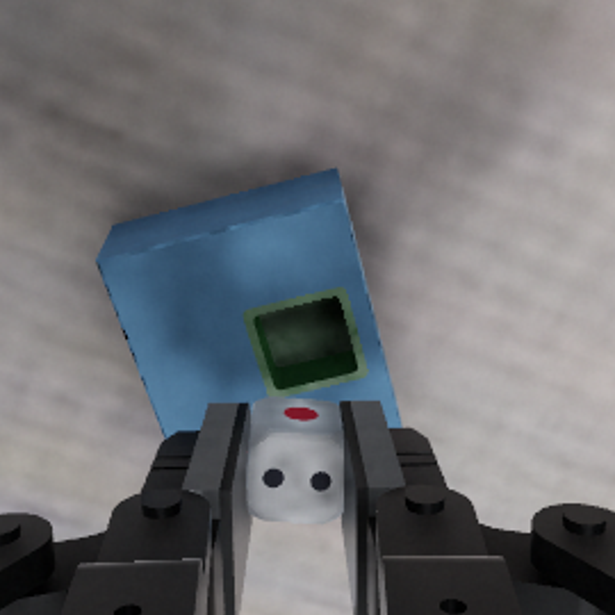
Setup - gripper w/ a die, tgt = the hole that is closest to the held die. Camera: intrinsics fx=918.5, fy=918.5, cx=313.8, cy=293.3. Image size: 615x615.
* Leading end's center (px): [295, 439]
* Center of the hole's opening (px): [306, 344]
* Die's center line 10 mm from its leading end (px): [296, 465]
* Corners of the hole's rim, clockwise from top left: [251, 316], [338, 295], [359, 371], [275, 391]
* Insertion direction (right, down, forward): [-0.03, -0.42, 0.91]
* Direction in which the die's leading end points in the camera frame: [-0.03, -0.26, 0.96]
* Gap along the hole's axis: 21.1 mm
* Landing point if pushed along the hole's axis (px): [294, 379]
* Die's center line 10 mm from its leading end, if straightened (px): [296, 474]
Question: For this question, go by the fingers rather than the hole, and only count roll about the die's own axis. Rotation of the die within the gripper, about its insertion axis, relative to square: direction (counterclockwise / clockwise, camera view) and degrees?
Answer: clockwise, 6°
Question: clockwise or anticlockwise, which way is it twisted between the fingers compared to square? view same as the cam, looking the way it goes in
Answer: clockwise
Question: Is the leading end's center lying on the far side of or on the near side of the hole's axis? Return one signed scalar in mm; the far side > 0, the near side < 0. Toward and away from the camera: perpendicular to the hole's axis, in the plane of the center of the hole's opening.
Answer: 7.6
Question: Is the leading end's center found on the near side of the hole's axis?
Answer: No
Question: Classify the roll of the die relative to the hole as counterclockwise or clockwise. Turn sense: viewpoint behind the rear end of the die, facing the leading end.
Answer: Clockwise
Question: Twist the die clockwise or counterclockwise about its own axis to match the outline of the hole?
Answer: Counterclockwise
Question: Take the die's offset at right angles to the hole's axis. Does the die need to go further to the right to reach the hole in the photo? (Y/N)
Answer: Y
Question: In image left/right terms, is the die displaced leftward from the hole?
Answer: Yes
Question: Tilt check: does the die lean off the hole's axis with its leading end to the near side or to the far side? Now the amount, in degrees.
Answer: 10° to the far side
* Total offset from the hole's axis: 8.0 mm
